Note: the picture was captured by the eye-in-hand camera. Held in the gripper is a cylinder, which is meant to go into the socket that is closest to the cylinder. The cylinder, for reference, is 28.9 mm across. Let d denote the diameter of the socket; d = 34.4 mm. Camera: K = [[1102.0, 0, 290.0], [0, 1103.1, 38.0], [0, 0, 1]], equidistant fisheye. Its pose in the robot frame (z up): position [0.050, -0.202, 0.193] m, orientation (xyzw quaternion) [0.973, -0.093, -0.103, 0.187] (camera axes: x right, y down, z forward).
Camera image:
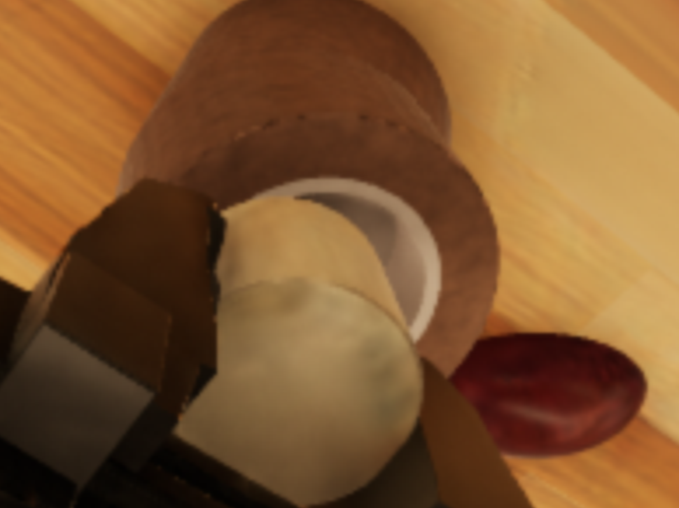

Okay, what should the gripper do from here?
Tilt the cylinder's rear end 3° right and 11° to the far side, pivoting on its leading end. Move the cylinder 5.4 mm right and 11.9 mm to the far side. Then guide it straight in.
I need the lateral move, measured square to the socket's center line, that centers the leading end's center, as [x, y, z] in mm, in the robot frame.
[5.6, -11.7, -2.0]
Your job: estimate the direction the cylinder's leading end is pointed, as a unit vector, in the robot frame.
[-0.28, -0.19, -0.94]
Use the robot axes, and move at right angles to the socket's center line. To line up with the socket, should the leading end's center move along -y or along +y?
-y
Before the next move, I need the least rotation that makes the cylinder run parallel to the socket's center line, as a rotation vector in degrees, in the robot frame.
[10, 3, -4]
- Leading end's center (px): (276, 298)
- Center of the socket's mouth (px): (315, 294)
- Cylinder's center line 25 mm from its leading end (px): (289, 381)
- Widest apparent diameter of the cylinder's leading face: 217 px
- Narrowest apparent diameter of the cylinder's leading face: 198 px
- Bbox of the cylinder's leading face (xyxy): [168, 194, 384, 394]
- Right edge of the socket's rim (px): (423, 257)
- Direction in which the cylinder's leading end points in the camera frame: [-0.07, -0.15, 0.99]
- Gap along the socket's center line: 16.0 mm
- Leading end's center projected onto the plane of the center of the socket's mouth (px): (259, 240)
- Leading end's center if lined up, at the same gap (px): (337, 353)
